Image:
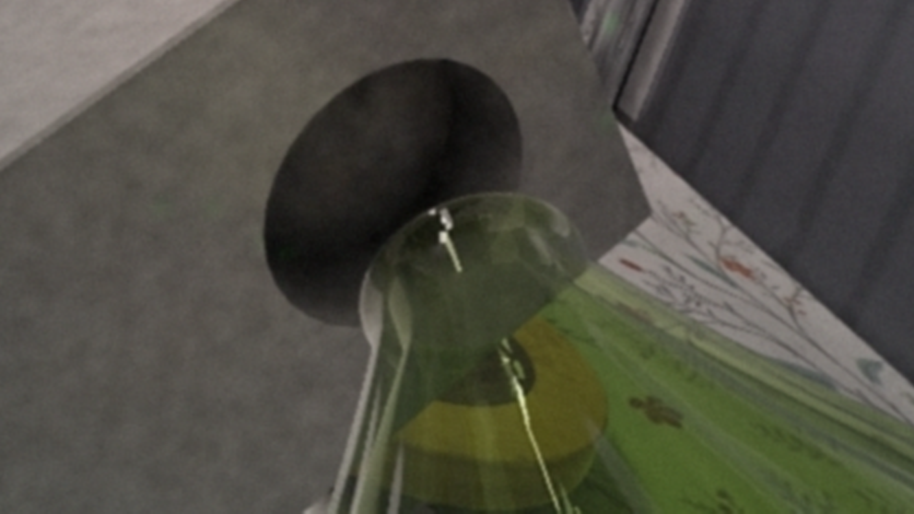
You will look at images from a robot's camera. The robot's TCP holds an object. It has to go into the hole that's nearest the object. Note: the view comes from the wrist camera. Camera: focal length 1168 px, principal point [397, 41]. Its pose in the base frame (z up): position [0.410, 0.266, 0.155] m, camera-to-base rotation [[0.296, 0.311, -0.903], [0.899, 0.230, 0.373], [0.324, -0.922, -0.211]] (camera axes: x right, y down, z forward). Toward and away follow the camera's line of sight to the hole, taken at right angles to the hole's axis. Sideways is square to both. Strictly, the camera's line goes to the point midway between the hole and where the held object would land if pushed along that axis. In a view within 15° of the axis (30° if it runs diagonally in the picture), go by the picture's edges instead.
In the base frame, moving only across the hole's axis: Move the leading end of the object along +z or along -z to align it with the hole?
+z
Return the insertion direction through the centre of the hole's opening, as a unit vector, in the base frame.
[-0.97, -0.24, 0.00]
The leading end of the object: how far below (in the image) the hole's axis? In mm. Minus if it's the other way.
1.7
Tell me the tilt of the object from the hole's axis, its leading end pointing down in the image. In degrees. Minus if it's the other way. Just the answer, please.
-17
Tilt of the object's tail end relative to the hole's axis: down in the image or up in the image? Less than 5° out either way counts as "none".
down
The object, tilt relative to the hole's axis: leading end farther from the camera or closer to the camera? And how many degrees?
farther, 6°
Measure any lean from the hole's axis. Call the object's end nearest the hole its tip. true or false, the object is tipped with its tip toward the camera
false
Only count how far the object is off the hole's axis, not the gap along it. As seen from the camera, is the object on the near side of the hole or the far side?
far
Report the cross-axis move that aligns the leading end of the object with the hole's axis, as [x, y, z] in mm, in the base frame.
[1.2, -4.8, 4.7]
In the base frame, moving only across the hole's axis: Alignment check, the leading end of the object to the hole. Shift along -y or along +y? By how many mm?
-y, 4.8 mm
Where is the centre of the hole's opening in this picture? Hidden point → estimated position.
[400, 197]
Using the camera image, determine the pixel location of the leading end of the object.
[471, 280]
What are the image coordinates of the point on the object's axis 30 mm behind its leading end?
[548, 466]
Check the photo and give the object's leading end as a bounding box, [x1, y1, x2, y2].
[357, 186, 582, 365]
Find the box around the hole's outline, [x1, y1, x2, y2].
[264, 58, 522, 327]
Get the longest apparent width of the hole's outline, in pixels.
300 px
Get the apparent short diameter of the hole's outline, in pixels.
219 px
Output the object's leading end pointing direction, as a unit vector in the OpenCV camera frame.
[-0.23, -0.50, 0.83]
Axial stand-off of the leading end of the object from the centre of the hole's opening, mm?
13.5 mm
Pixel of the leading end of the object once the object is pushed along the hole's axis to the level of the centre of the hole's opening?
[418, 230]
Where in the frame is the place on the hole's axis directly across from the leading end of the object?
[454, 246]
